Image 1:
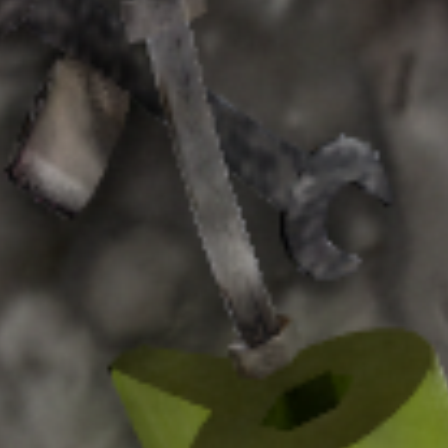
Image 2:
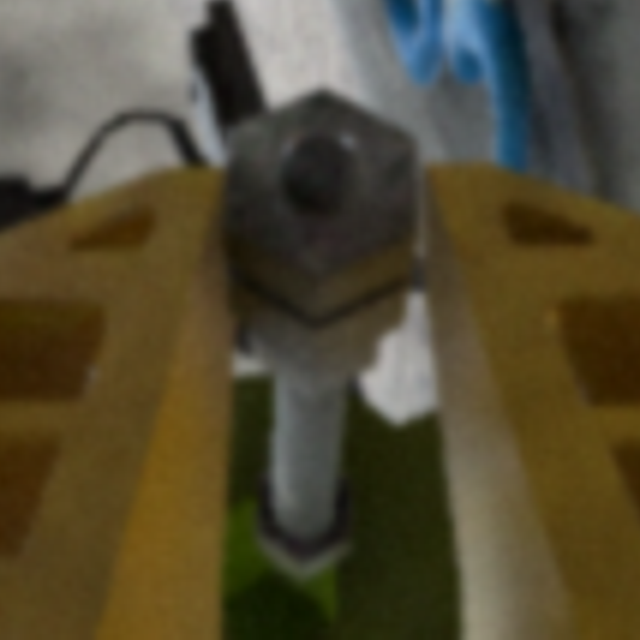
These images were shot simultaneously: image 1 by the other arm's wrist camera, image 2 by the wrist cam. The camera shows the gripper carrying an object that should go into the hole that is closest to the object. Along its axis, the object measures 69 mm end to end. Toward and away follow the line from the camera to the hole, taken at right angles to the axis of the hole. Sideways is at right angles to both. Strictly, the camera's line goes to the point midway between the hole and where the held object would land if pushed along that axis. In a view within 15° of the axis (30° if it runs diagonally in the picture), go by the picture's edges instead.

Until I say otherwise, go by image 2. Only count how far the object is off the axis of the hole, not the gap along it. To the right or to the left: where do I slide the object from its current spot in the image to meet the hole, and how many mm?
To the left, 3 mm

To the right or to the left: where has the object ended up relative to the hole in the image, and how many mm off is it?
To the right, 3 mm

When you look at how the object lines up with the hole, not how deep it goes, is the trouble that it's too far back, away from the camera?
Yes

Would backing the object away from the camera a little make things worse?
Yes
